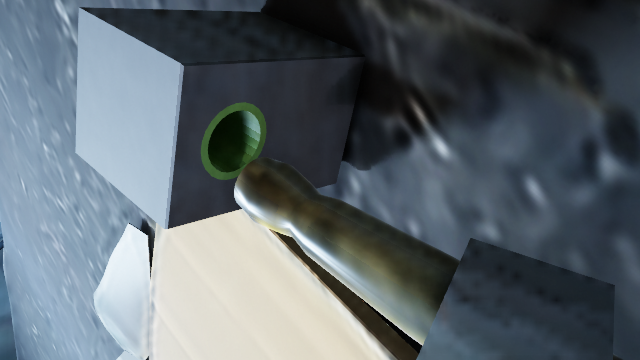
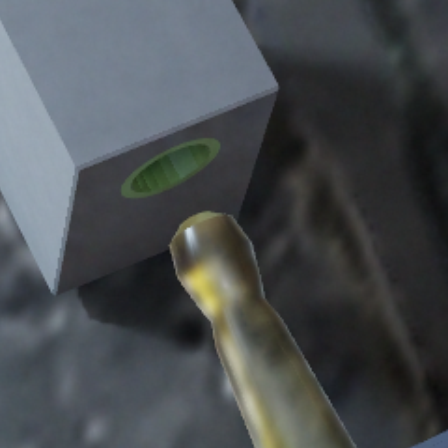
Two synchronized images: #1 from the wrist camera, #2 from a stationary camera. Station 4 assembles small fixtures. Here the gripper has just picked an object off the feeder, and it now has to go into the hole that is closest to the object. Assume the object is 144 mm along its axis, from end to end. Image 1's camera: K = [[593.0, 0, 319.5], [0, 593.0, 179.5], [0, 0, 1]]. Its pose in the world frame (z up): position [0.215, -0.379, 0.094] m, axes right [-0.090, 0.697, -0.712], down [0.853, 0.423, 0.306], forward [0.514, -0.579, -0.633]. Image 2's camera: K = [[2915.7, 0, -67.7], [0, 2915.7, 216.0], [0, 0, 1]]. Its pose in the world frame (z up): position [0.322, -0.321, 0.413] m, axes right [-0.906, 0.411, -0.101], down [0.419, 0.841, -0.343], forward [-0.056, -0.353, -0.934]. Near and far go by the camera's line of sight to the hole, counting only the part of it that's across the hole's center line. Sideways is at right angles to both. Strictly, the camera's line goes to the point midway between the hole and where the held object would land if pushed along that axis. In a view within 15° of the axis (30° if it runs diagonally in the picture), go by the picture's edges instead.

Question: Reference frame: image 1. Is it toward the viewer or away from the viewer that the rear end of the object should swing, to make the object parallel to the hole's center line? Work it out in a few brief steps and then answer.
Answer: If it were straight, the object would be seen about 49° from end-on
It's seen about 53° from end-on
Its rear end leans 53 - 49 = 4° away from the viewer, so its leading end points toward the viewer
Answer: toward
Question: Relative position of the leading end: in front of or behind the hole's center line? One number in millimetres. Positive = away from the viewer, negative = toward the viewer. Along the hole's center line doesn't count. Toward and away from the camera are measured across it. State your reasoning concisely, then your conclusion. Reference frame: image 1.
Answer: Image 1: leading end at (247, 177), hole at (235, 142)
Image 2: leading end at (195, 219), hole at (170, 168)
Let g be the gap along the axis, d the offset away from image 1's camera, and s the offset downward in image 1
s ≈ 3.9 mm
In image 1 it looks 4.9 mm out along the axis: 0.72 g + 0.7 d - 0.02 s = 4.9
In image 2 it looks -0.1 mm across the axis (right is positive): -0.77 d - 0.64 s = -0.1
Solving: g = 9.9 mm, d = -3.1 mm
Answer: -3.1
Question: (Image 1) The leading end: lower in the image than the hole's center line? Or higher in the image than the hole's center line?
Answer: lower
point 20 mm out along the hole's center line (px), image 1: (310, 189)
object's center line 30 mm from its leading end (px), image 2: (286, 417)
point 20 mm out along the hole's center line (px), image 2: (235, 291)
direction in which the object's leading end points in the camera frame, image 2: [-0.37, -0.88, 0.31]
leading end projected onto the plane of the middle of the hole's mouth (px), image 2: (164, 158)
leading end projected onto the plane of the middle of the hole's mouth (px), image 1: (212, 153)
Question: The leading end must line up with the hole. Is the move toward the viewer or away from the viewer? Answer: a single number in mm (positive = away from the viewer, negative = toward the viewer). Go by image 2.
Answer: +5.0
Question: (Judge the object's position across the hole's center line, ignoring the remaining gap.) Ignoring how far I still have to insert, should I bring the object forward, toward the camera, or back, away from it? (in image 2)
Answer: I should bring it back.
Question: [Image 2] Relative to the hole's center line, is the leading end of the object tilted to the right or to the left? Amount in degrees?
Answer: right, 3 deg
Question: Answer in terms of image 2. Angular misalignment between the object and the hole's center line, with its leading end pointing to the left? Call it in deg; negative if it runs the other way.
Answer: -3
